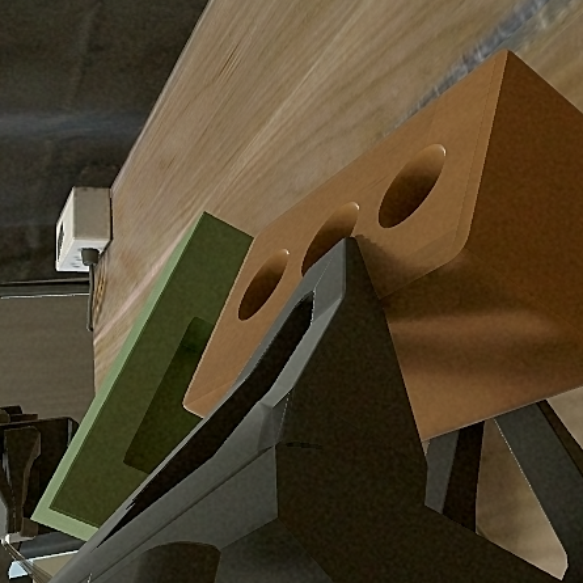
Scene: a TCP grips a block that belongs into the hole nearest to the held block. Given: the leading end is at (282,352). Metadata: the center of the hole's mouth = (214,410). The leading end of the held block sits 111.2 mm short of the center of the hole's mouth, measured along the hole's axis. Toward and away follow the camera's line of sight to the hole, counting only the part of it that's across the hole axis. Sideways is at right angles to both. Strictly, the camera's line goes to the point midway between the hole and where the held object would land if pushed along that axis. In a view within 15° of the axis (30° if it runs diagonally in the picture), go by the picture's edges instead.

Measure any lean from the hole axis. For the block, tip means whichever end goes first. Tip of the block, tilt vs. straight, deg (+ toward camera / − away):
11.5°
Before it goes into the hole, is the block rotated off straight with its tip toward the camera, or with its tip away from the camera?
It's rotated with its tip toward the camera.
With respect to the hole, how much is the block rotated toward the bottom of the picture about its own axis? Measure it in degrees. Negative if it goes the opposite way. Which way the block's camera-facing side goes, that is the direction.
-0.5
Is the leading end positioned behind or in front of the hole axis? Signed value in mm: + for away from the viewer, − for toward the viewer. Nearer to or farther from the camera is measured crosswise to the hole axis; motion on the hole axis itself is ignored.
-14.9
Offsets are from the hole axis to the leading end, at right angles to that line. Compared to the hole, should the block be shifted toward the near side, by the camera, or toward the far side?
Toward the far side, 14.9 mm.
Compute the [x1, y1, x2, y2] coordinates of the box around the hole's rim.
[121, 315, 294, 511]
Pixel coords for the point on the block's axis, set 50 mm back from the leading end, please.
(400,287)
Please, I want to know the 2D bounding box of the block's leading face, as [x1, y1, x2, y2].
[178, 236, 365, 479]
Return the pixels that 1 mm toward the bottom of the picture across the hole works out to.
2.7
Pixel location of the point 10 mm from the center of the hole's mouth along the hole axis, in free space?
(222,405)
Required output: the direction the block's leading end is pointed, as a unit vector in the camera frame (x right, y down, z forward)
[-0.64, 0.41, 0.65]
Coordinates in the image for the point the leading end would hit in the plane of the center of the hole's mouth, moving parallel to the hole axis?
(174,421)
